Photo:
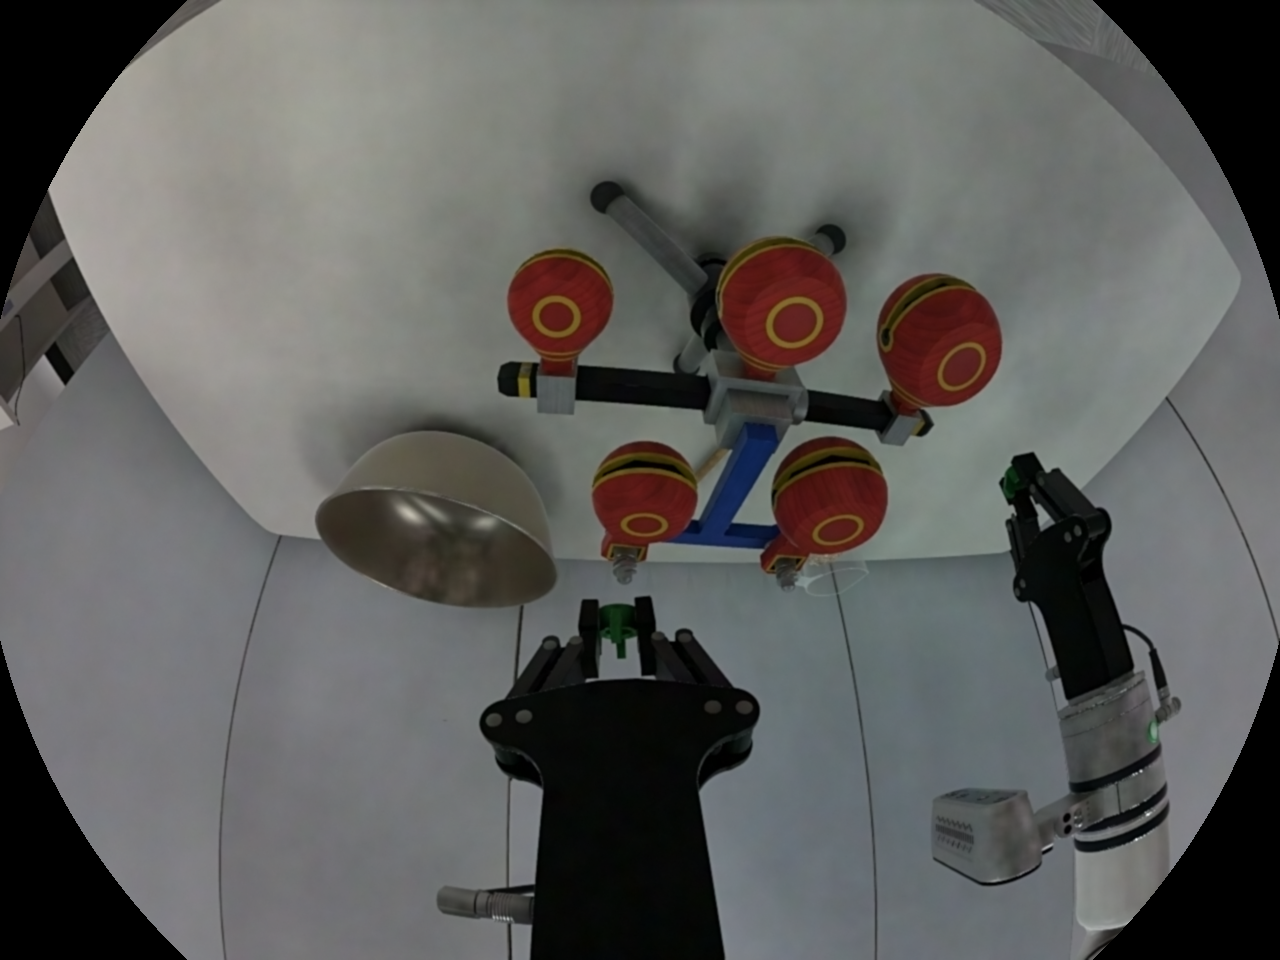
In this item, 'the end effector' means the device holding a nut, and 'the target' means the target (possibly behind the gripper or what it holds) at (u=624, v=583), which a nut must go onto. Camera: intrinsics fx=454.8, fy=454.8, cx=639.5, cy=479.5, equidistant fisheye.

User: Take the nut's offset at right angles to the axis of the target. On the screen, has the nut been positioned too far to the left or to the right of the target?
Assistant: It has been positioned too far to the left.

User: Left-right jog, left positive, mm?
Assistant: -2.8 mm

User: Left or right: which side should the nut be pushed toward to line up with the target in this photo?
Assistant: right
